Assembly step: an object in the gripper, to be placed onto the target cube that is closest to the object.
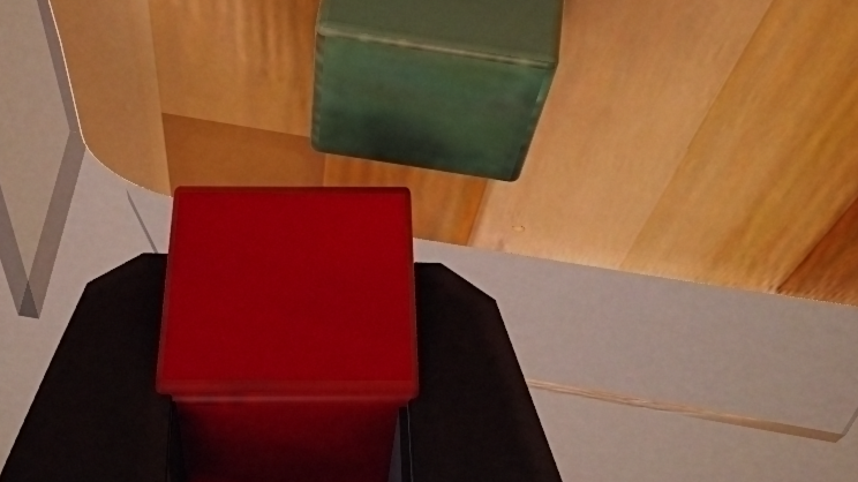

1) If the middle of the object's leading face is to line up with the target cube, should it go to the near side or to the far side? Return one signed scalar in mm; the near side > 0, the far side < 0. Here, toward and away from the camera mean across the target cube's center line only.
9.5
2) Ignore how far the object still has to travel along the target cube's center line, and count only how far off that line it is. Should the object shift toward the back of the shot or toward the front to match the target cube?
Toward the front
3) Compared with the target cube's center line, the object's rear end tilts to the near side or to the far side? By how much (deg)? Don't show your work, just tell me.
Near side, 9 degrees
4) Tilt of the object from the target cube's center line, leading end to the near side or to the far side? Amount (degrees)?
Far side, 9 degrees
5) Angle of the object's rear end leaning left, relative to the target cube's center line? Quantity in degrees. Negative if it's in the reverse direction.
-8
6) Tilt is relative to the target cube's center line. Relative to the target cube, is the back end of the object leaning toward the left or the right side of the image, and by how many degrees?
Toward the right side, 8 degrees
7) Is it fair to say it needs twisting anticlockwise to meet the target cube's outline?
No
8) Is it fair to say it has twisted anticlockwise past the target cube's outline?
Yes
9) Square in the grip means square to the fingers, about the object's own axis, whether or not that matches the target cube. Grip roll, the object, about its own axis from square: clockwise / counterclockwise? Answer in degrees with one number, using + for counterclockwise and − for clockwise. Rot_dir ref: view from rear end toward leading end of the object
1
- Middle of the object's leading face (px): [294, 250]
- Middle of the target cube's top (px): [423, 113]
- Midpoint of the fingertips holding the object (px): [293, 318]
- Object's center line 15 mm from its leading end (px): [292, 352]
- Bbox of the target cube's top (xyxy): [307, 26, 560, 187]
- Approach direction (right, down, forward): [0.15, -0.87, 0.47]
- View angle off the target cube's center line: 58 degrees
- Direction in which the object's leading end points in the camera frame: [-0.01, -0.81, 0.59]
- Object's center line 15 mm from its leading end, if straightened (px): [273, 358]
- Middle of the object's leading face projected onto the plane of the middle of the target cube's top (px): [317, 133]
